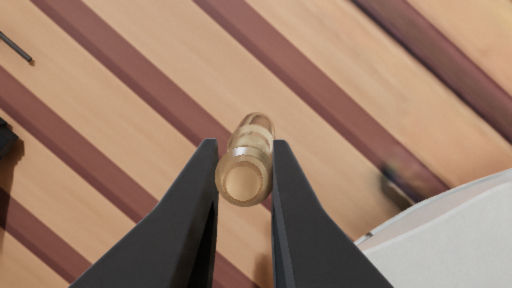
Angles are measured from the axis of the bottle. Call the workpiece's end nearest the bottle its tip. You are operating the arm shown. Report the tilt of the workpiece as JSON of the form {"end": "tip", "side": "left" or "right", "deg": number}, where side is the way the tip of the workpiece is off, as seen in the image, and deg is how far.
{"end": "tip", "side": "left", "deg": 2}
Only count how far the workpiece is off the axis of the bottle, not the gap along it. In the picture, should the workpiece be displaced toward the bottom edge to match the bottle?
No
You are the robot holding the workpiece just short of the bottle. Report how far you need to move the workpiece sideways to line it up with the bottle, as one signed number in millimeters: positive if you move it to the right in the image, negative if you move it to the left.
+0.8 mm
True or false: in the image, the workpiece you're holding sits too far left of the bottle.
True
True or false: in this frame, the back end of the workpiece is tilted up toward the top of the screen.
True
